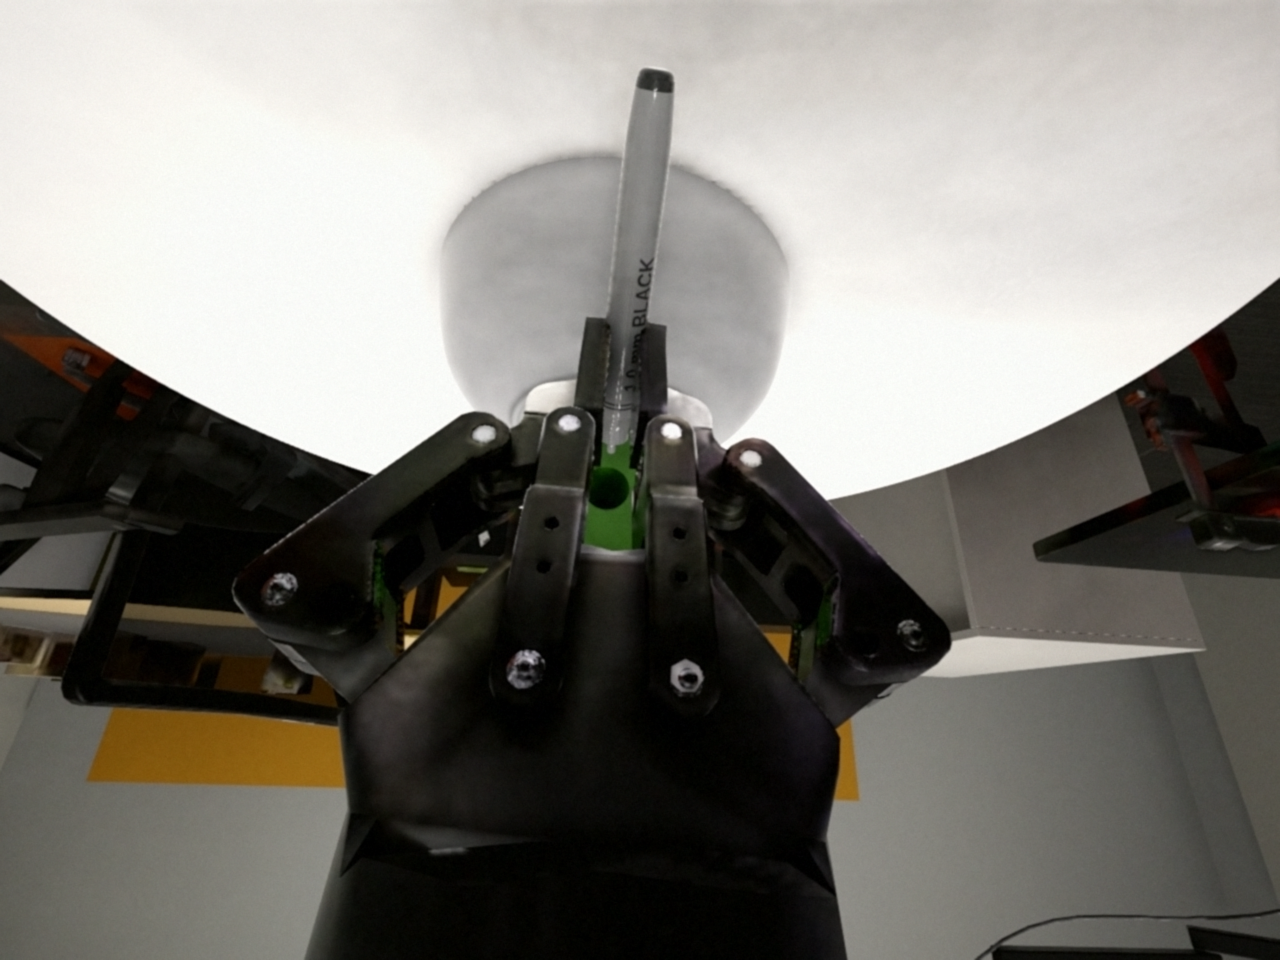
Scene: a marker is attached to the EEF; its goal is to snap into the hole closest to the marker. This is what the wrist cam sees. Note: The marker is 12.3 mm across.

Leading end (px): (610, 452)
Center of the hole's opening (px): (606, 488)
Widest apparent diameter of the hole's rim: 46 px
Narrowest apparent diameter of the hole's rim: 42 px
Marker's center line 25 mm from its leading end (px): (618, 385)
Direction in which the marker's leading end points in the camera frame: [-0.13, 0.78, 0.62]
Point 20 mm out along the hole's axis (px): (609, 465)
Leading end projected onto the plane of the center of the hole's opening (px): (606, 487)
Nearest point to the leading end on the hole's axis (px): (610, 453)
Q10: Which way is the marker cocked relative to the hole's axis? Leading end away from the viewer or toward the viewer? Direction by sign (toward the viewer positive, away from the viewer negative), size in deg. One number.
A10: 28
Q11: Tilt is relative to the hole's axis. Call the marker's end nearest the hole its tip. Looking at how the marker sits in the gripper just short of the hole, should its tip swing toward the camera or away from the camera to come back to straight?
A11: Its tip should swing 28° away from the camera.
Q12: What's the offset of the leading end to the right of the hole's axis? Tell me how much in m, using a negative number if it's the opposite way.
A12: 0.0000
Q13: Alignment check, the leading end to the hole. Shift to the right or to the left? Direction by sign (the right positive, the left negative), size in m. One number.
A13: 0.0000
